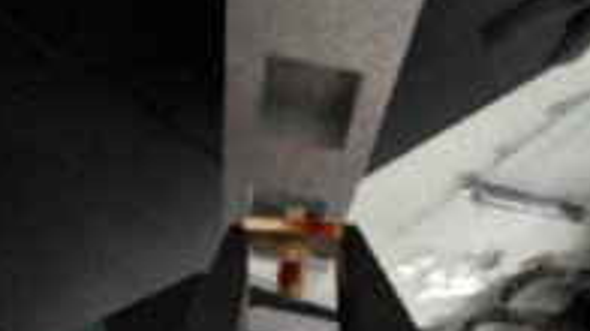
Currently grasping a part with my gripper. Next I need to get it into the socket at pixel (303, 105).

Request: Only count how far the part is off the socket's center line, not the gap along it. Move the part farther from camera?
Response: No
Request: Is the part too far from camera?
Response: Yes
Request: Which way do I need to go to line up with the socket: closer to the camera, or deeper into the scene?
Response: Closer to the camera.
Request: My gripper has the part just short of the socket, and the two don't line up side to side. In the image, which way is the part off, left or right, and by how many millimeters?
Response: Right, 3 mm
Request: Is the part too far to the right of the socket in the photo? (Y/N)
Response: Y
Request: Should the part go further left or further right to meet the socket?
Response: left
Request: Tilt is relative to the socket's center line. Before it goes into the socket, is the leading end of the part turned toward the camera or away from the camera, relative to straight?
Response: toward
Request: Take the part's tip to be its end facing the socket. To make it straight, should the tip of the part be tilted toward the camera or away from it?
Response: The tip should be tilted 15° away from the camera.
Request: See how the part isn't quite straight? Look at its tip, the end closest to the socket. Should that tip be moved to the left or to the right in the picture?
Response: Right
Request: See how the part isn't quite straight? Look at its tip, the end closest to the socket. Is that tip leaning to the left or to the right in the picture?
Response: Left
